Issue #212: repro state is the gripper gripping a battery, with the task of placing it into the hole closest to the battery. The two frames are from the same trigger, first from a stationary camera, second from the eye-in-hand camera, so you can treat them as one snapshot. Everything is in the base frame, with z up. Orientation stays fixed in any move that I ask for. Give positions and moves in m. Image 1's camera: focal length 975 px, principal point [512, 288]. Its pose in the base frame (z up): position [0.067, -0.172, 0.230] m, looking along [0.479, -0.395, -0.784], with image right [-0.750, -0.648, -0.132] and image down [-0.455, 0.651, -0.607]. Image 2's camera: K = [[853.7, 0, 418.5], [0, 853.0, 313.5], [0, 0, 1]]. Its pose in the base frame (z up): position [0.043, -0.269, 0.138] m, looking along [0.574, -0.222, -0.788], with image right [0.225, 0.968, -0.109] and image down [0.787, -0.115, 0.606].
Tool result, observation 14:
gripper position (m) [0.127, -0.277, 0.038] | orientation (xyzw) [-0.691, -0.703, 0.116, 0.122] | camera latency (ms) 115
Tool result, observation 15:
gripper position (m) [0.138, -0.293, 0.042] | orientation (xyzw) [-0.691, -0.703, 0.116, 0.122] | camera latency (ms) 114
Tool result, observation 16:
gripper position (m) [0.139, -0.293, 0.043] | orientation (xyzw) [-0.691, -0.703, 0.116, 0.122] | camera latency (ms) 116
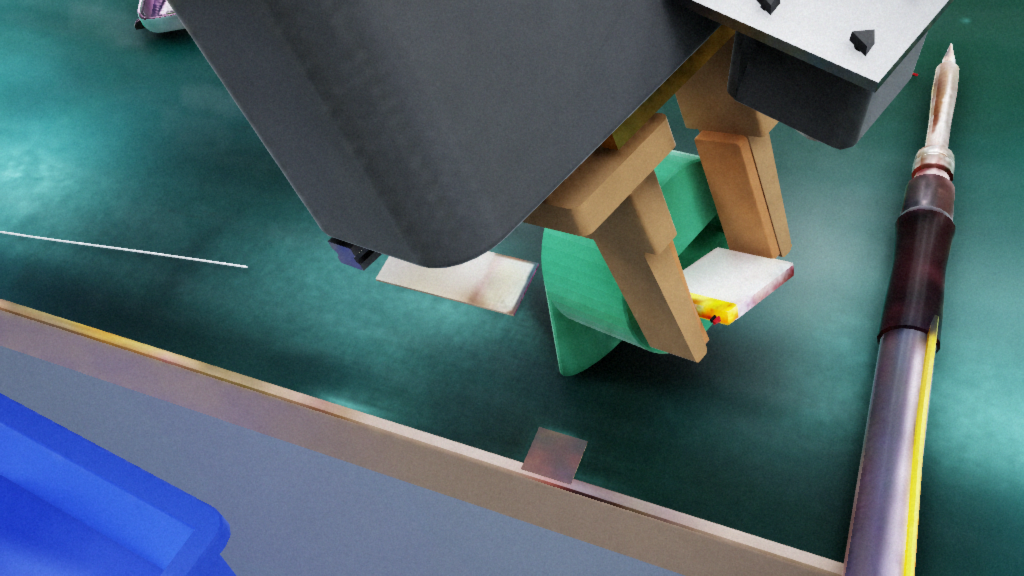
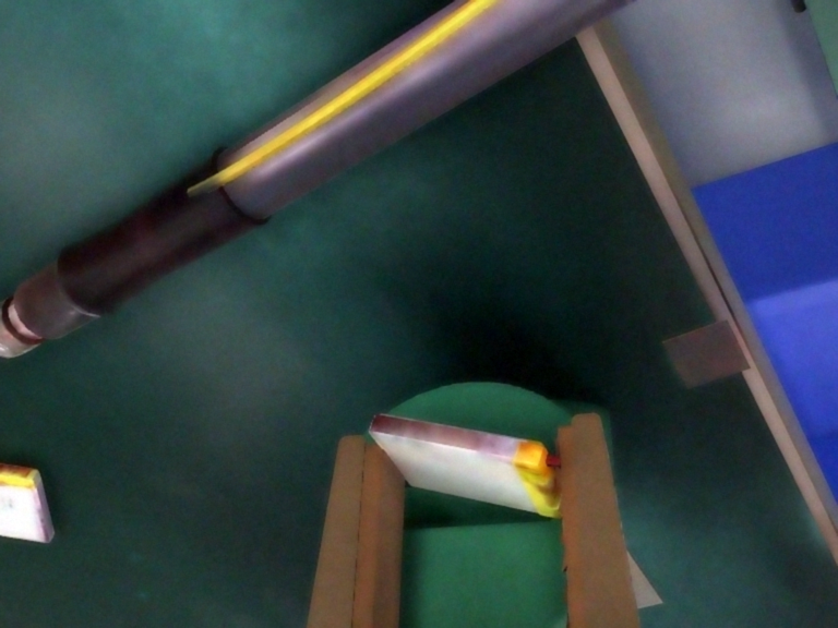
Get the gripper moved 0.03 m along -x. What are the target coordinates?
[0.109, -0.293, 0.043]
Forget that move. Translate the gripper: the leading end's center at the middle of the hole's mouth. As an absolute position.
[0.140, -0.297, 0.044]
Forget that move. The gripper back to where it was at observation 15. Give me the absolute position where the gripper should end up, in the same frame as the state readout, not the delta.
[0.138, -0.293, 0.042]
